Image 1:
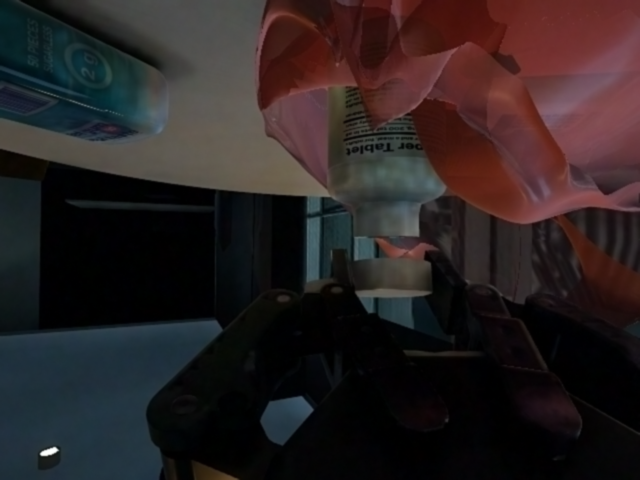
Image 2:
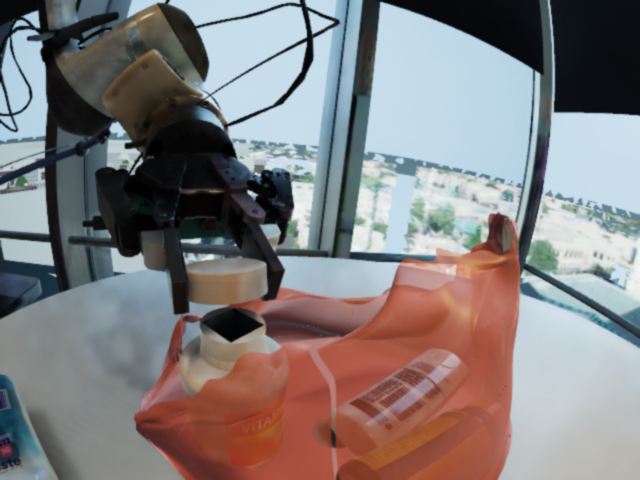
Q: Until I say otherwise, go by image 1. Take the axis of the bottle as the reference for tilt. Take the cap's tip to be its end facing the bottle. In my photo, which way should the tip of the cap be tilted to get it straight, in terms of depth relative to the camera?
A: Toward the camera
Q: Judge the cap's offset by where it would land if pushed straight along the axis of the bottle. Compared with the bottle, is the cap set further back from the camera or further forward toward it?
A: Further forward
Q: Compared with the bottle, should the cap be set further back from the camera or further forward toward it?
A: Further back
